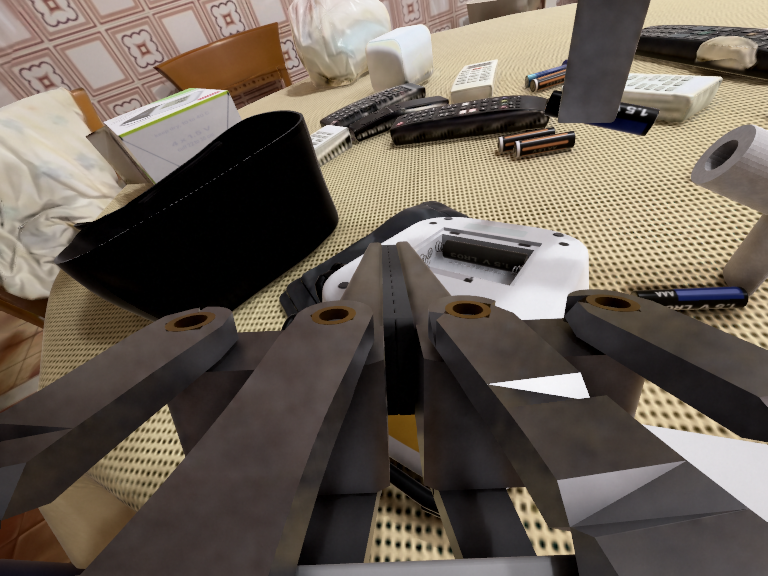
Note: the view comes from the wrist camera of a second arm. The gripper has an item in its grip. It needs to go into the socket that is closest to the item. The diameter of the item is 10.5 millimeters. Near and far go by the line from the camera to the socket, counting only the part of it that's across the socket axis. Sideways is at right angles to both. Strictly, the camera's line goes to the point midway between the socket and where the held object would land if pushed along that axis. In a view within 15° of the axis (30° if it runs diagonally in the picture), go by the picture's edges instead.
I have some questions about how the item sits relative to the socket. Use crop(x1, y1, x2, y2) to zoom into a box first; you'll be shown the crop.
crop(590, 80, 760, 250)
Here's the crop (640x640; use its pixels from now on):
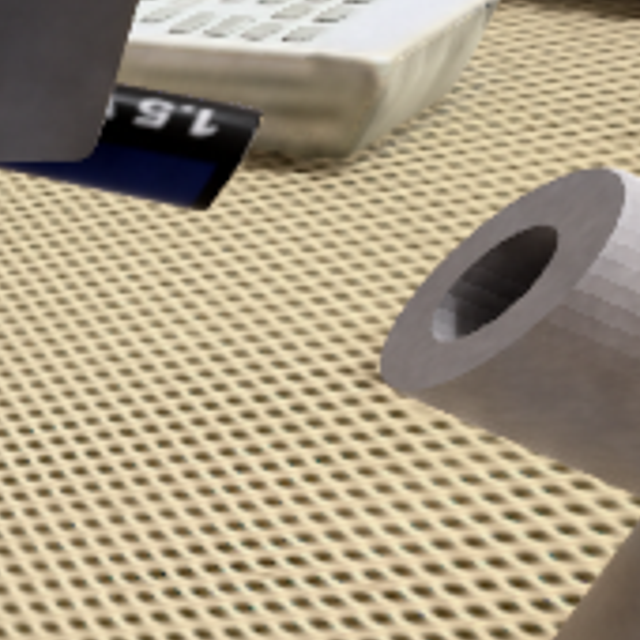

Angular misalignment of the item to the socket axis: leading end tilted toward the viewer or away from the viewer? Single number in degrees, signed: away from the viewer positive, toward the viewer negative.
-14

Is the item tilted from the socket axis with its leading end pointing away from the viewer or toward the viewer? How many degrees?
Toward, 14 degrees

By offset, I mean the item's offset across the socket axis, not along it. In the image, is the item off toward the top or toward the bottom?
Top

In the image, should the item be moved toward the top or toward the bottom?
Bottom

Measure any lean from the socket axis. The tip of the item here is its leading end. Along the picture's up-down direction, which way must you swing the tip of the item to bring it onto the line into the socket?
Downward

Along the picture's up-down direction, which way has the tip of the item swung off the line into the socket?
Upward
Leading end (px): (237, 163)
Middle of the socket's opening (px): (492, 283)
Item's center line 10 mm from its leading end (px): (138, 143)
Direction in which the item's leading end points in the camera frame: [0.83, 0.42, -0.37]
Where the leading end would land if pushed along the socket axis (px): (492, 270)
